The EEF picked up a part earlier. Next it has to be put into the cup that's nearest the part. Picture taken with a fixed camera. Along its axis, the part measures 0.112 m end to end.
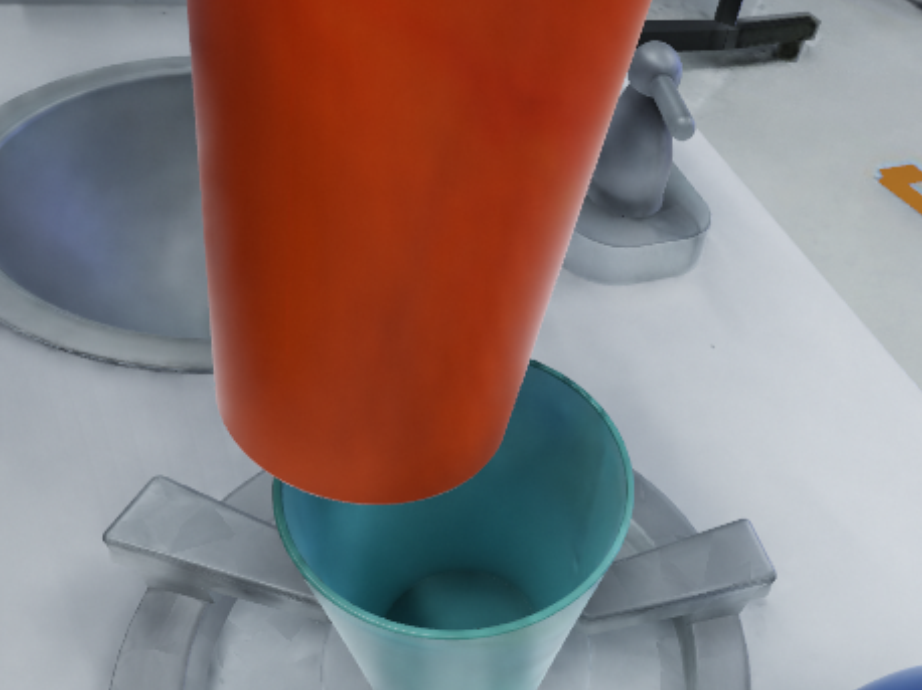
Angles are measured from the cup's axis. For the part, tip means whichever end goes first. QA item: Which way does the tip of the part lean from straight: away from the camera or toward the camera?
The tip leans 2.4° toward the camera.

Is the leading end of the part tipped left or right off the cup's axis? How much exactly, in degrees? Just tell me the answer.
9.7 degrees left

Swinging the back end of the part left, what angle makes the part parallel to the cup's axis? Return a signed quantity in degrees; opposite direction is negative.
+9.7

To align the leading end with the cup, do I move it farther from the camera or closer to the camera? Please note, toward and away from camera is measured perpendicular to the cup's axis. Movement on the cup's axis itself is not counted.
Closer

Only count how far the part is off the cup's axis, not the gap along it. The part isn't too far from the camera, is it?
Yes, it is.

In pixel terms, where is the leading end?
(371, 398)

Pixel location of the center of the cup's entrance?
(464, 471)

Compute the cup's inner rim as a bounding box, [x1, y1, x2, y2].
[281, 351, 626, 627]

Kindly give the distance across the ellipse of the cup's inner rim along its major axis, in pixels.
345

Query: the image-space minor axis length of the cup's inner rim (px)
277

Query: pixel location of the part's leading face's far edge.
(370, 308)

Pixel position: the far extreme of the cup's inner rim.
(452, 350)

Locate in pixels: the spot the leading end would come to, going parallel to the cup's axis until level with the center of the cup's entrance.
(377, 440)

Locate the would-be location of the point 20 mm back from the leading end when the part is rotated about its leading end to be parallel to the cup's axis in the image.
(355, 278)
